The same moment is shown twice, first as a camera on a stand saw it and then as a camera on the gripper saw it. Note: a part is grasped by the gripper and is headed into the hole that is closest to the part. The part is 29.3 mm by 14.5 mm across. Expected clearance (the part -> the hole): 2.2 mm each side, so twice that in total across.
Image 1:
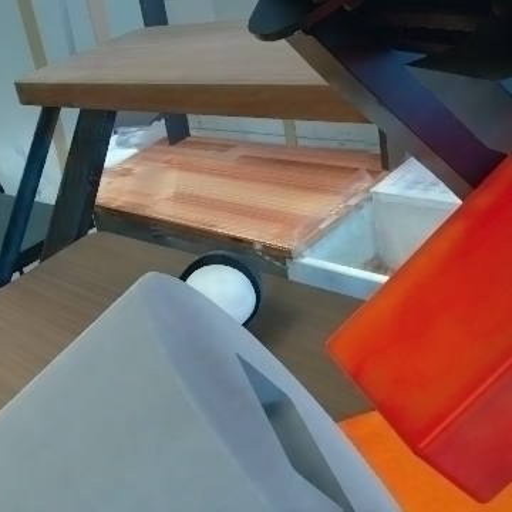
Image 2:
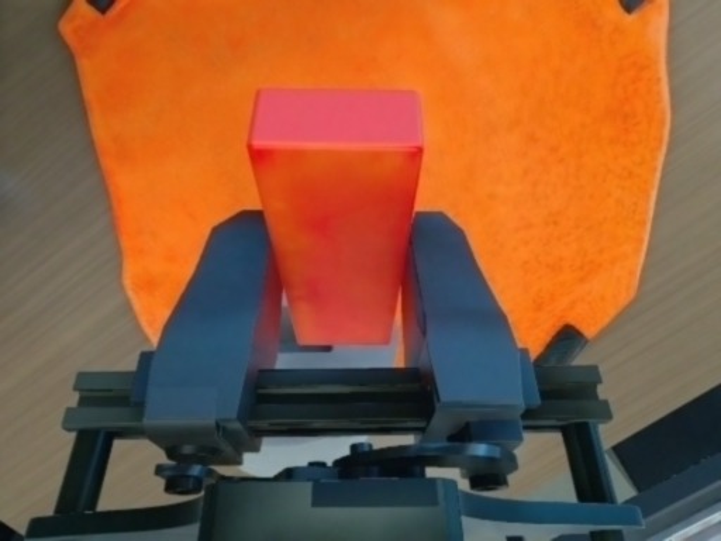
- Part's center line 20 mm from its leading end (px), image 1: (486, 326)
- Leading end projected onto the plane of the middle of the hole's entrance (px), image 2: (342, 349)
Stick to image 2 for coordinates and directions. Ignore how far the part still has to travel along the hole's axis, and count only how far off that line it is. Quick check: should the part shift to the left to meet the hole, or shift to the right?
It should shift to the left.
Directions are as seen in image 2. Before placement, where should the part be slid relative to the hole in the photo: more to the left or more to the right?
It should be slid more to the left.
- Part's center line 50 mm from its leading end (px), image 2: (341, 236)
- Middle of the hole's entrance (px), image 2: (285, 328)
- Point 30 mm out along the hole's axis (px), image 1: (412, 329)
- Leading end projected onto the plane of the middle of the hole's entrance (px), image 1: (303, 486)
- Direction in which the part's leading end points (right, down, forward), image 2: [-0.01, 0.51, 0.86]
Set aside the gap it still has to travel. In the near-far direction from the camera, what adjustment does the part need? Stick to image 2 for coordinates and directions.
Move it farther from the camera.
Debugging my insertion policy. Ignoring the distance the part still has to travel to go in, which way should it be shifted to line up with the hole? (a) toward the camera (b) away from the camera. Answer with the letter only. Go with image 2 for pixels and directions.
b
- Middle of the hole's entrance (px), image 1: (291, 427)
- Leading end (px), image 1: (392, 417)
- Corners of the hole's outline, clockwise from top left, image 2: (239, 306), (332, 305), (333, 352), (235, 354)
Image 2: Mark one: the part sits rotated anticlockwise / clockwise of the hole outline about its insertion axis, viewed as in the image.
clockwise
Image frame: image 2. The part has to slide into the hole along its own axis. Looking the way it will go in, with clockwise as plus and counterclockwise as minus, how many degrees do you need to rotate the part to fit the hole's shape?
-3.5°
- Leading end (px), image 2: (344, 325)
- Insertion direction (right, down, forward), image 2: [-0.07, 0.56, 0.82]
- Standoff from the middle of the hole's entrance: 18.4 mm
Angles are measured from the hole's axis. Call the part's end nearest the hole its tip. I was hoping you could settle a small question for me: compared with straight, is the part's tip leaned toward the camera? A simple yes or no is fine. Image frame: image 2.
No
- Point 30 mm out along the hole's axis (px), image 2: (280, 283)
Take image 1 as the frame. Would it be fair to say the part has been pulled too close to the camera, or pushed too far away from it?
pulled
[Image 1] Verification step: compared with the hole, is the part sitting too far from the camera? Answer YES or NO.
NO
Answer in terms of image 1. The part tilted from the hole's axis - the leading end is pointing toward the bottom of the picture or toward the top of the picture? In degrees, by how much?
Down, 5.2°
